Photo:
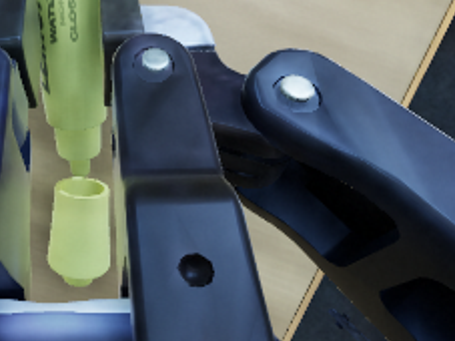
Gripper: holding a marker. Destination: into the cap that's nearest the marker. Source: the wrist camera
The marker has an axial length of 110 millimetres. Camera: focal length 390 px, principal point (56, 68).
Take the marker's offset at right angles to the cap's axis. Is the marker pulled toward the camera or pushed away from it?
pulled

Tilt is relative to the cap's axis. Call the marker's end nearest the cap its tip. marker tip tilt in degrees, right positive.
6

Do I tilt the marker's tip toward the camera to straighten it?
Yes.

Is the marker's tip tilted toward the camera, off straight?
No.
